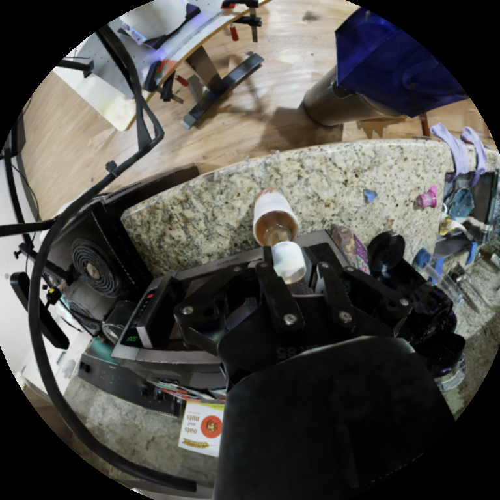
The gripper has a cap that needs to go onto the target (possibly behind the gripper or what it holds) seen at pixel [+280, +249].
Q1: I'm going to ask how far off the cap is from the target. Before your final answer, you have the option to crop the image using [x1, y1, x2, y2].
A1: [230, 190, 340, 300]
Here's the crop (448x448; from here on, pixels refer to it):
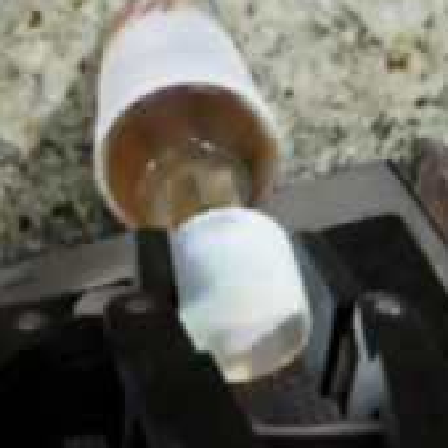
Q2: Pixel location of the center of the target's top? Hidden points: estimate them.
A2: [205, 241]
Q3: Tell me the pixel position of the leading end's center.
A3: [226, 261]
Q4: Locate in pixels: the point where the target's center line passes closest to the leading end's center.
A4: [220, 321]
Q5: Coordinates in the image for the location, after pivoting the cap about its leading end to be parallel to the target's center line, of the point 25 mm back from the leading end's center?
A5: [242, 328]
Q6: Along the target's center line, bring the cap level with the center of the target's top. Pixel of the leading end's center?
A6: [208, 187]
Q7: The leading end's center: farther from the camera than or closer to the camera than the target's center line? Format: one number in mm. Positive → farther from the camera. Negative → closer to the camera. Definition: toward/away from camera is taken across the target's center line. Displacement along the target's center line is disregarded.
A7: -16.5
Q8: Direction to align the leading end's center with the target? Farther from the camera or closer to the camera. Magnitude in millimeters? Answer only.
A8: farther, 16.5 mm
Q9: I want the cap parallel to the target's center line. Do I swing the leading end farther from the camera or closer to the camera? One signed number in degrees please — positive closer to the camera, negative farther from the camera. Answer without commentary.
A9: -8
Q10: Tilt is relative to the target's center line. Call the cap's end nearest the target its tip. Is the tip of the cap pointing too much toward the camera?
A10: Yes
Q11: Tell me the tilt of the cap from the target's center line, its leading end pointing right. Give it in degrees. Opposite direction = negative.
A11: 2
